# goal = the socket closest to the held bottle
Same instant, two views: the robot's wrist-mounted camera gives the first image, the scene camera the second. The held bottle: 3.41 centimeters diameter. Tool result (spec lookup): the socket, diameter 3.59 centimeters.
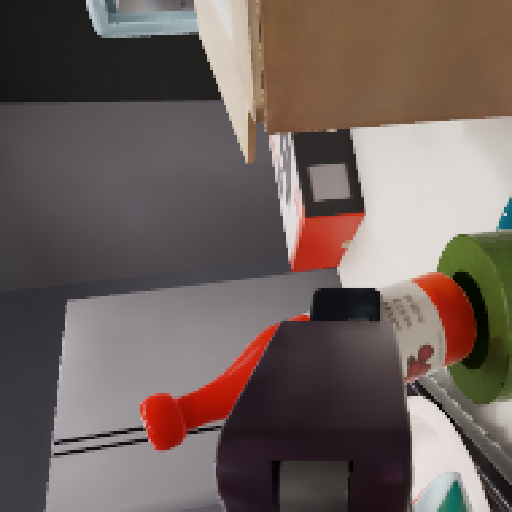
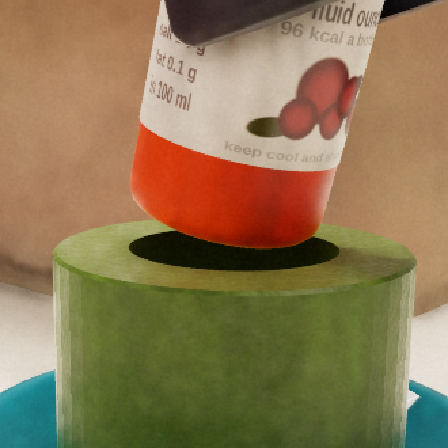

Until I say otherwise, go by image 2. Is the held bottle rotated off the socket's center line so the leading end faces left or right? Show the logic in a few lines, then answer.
Leading end at [221, 216]
30 mm back along its center line: [261, 44]
If it were straight, that would be at [224, 38]
The difference has a component of 36.8 px right
At about 6.13 px/mm, that's 36.8 / 6.13 = 6.0 mm
Its rear end leans asin(6.0 / 30) = 12° that way, so its leading end points left
So: left
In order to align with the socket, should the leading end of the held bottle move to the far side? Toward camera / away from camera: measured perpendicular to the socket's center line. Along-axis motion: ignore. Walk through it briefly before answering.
Image 2: leading end at [221, 216], socket at [234, 246]
Image 1: leading end at [450, 314], socket at [465, 320]
Let g be the gap along the axis, d the offset away from image 2's camera, and s the offset to the right in image 2
s ≈ -2.3 mm
In image 2 it looks 5.1 mm out along the axis: 0.98 g + 0.2 d = 5.1
In image 1 it looks -3.2 mm across the axis (down is positive): -0.98 d + 0.2 s = -3.2
Solving: g = 4.6 mm, d = 2.8 mm
So: no
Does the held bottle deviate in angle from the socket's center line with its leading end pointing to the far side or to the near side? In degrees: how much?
far side, 9°
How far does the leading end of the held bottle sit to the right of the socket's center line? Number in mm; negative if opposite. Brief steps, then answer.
Leading end at [221, 216], socket at [234, 246]
Gap along the axis ≈ 4.7 mm
Pushed straight in, it lands at [221, 243]
Its miss has a component of 13.0 px left
Scale that way ≈ 5.79 px/mm
Offset = 13.0 / 5.79 = 2.2 mm
So: -2.2
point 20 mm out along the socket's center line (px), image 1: [412, 328]
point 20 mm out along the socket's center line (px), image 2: [236, 128]
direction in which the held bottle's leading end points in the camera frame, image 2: [-0.21, 0.91, 0.36]
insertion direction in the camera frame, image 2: [-0.02, 0.98, 0.22]
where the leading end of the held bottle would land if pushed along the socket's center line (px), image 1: [462, 312]
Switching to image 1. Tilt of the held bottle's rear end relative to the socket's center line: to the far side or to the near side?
near side
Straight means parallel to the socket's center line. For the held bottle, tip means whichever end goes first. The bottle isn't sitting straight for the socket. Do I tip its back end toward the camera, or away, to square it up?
Away
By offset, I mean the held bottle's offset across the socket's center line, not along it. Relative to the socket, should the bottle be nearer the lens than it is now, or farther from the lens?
Nearer
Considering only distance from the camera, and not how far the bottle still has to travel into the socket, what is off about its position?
It is too far from the camera
